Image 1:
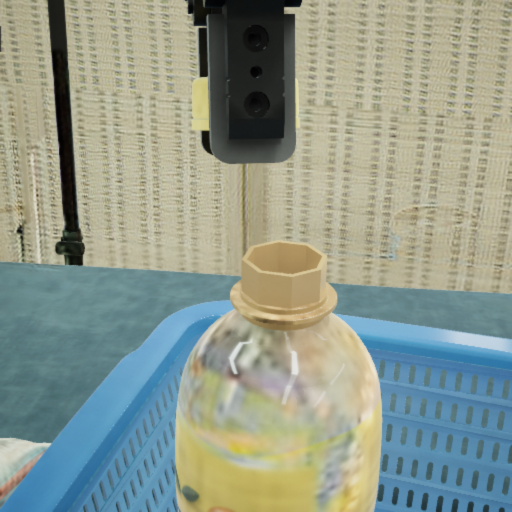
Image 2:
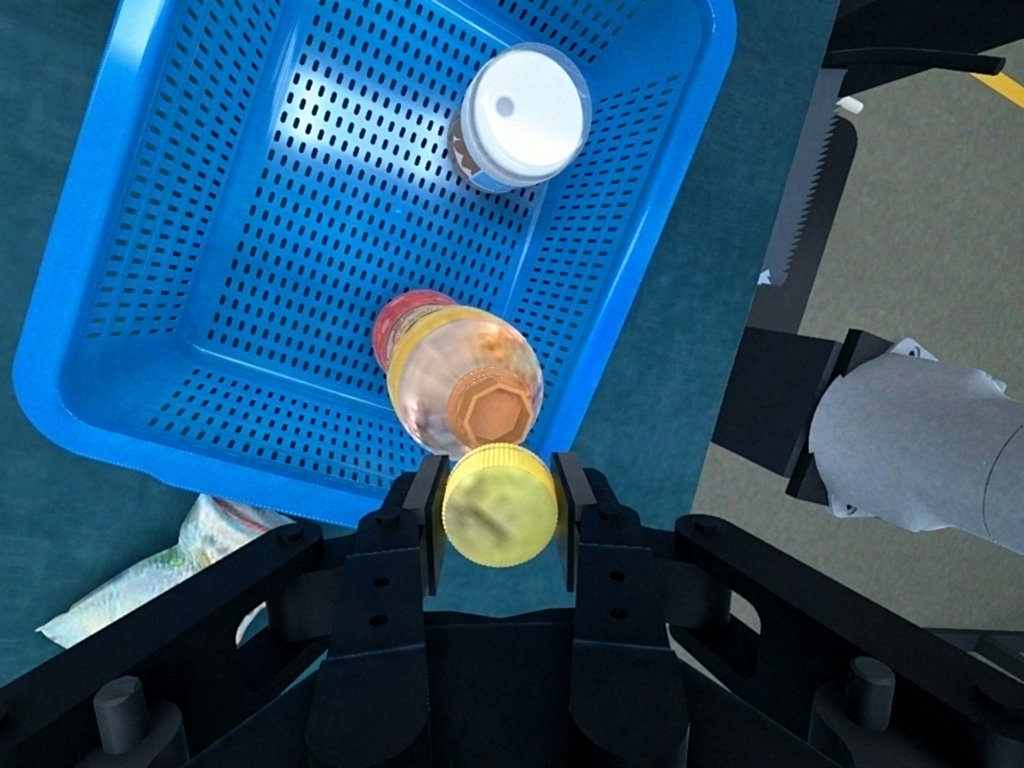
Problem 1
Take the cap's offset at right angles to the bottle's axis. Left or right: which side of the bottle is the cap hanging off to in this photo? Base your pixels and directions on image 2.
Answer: left

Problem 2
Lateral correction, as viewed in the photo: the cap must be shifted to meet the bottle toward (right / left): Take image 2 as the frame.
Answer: Right

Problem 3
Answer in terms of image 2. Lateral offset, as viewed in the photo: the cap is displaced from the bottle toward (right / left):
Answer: Left

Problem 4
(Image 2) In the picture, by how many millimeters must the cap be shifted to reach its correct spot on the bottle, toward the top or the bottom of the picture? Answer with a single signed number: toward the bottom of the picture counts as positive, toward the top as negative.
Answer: -10.7 mm

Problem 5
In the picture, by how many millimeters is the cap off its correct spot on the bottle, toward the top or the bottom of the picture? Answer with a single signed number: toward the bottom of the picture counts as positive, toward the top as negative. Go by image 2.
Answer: +10.7 mm

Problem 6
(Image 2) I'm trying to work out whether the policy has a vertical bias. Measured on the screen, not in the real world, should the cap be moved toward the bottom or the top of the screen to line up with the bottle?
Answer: Top

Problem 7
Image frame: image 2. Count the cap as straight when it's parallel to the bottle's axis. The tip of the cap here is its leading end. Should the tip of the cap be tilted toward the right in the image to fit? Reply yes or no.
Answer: no

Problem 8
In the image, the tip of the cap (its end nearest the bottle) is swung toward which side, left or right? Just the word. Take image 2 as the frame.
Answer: right

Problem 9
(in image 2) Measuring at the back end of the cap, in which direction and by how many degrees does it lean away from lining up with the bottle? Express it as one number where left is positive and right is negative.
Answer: +15°
